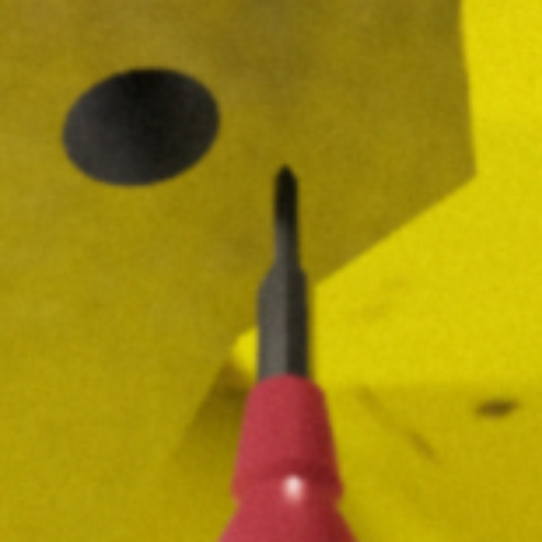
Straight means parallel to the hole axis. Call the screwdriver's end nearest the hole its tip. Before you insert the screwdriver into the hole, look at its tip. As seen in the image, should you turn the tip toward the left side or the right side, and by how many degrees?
The left side, 11 degrees
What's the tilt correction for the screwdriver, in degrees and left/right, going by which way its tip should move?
11° left
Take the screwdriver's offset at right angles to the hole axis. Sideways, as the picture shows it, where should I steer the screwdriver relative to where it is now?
Further left
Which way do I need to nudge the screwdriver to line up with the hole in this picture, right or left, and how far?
Left, 9 mm
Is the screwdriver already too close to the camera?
No
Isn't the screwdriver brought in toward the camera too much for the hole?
No
